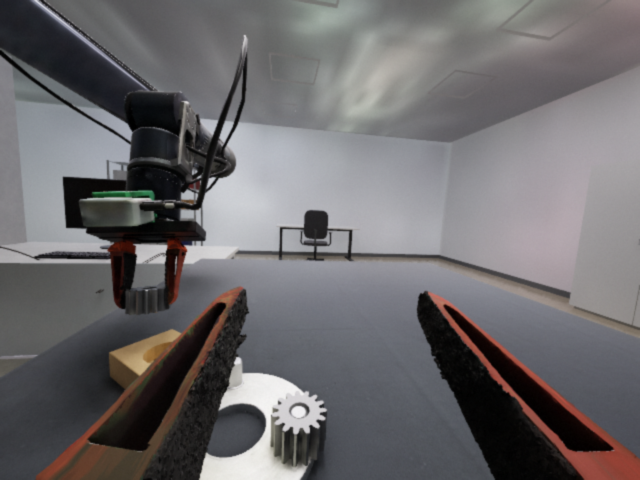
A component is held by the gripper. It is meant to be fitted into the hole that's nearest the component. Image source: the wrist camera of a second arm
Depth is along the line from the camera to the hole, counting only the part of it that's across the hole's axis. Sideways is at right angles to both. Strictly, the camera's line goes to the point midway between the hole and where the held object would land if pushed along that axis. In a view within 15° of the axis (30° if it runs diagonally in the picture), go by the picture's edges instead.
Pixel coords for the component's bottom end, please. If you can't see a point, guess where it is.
x=148, y=310
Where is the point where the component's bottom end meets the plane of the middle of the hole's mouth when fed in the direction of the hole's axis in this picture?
x=149, y=341
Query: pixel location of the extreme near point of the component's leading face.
x=148, y=314
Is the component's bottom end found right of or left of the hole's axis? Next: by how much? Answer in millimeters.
15.9 mm left
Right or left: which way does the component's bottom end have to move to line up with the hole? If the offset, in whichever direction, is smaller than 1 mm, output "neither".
Right
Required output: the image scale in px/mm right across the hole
1.1
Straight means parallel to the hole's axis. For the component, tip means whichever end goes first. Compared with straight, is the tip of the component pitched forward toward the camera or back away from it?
The tip is pitched forward toward the camera.
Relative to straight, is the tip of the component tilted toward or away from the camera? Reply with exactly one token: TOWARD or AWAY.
TOWARD
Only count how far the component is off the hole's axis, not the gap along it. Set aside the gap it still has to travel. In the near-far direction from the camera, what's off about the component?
It's too far from the camera.
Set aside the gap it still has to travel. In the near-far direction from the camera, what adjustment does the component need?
Move it nearer the camera.
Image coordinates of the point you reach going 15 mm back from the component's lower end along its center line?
x=148, y=297
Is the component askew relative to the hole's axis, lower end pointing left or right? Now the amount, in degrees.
2 deg left
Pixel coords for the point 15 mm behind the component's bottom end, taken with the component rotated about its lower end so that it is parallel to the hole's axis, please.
x=148, y=297
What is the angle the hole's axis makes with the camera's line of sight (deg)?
62
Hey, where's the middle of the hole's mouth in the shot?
x=167, y=351
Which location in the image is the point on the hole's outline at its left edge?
x=142, y=357
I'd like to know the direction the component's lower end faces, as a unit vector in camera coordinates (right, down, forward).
[0.02, 1.00, -0.03]
